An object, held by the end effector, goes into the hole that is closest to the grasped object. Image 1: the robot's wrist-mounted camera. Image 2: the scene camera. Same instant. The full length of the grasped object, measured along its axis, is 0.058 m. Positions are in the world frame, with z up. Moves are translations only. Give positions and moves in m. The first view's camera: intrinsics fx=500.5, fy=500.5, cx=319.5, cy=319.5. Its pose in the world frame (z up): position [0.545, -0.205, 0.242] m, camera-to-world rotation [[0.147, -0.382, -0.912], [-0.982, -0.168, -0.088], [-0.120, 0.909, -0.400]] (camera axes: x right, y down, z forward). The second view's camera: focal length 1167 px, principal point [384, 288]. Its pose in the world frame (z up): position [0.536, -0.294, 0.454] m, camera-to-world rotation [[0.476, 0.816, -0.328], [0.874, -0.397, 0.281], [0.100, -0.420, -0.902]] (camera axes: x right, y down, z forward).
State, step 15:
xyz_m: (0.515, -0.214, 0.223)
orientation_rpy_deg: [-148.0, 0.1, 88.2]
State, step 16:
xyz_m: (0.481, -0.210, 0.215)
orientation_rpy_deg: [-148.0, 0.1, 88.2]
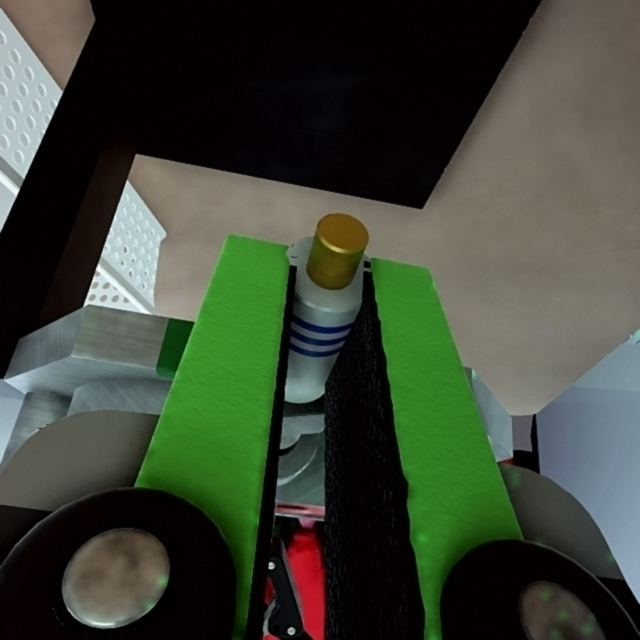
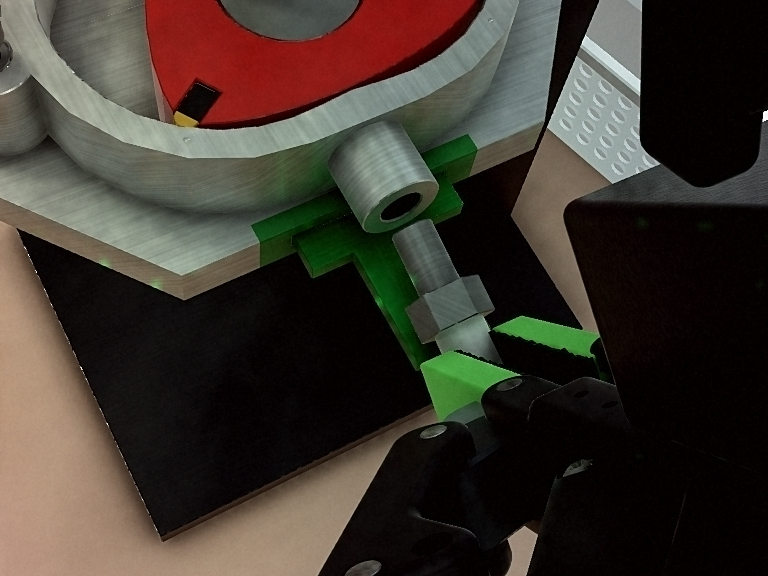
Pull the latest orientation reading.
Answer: [-148.0, 0.1, 88.2]
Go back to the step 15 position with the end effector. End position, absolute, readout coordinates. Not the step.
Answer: (0.515, -0.214, 0.223)
